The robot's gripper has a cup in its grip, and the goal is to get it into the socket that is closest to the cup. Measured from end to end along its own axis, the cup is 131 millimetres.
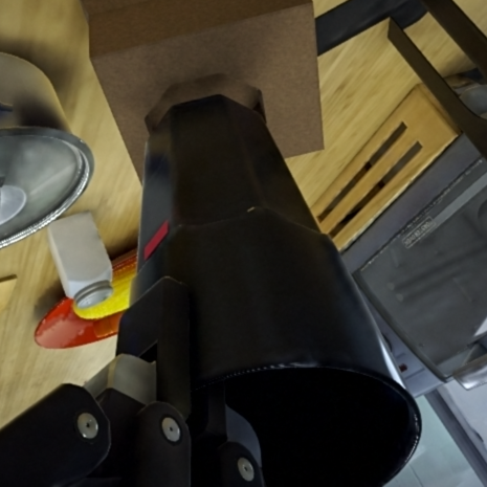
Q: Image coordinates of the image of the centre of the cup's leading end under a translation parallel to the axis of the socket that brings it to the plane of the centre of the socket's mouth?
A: [198, 102]

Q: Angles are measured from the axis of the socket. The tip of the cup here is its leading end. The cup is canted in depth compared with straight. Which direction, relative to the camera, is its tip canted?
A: Away from the camera

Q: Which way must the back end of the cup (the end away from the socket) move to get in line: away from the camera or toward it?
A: Away from the camera

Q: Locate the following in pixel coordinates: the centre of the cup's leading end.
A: [207, 145]

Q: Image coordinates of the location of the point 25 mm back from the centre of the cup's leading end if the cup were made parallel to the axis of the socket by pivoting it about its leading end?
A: [217, 189]

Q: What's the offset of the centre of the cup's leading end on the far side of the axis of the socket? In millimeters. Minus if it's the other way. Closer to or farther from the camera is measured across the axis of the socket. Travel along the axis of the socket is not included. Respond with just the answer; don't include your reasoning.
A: -14.2

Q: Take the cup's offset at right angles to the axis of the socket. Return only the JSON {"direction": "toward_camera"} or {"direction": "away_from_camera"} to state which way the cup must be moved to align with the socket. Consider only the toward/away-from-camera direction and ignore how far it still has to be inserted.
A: {"direction": "away_from_camera"}

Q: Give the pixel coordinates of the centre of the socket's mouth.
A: [206, 121]

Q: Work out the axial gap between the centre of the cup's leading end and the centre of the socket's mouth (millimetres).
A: 28.4
